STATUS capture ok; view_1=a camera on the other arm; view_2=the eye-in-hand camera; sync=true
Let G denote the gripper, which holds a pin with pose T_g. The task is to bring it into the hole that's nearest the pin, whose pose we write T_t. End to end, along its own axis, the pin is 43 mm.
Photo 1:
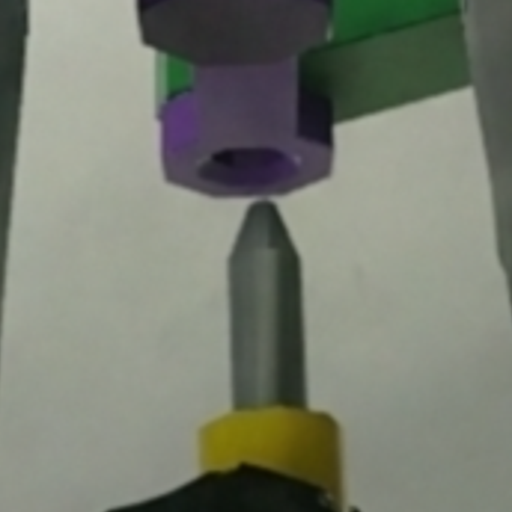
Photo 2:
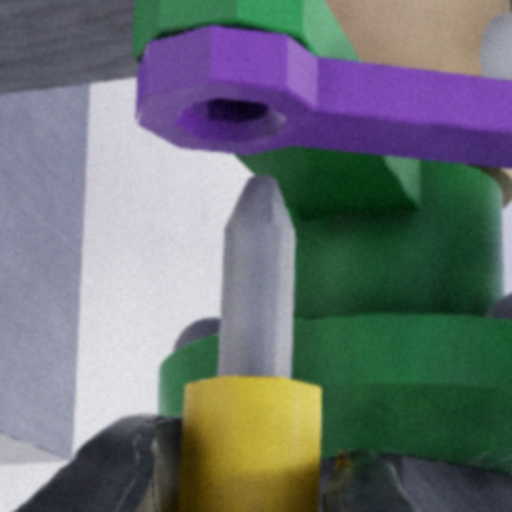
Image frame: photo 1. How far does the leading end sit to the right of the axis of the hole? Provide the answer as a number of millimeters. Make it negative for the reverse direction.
1.3
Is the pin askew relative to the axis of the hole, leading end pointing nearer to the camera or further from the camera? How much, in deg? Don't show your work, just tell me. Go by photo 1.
1 degree nearer
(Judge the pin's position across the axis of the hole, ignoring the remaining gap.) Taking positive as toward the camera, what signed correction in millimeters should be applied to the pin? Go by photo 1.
-3.7 mm
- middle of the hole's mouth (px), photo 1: [248, 166]
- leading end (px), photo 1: [262, 202]
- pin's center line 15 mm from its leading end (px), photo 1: [268, 351]
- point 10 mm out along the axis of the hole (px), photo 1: [251, 259]
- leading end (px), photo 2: [262, 178]
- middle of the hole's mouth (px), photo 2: [230, 120]
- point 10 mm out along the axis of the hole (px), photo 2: [227, 214]
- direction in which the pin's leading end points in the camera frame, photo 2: [0.01, -0.96, 0.27]
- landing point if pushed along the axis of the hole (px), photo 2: [262, 128]
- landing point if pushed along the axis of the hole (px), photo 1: [260, 152]
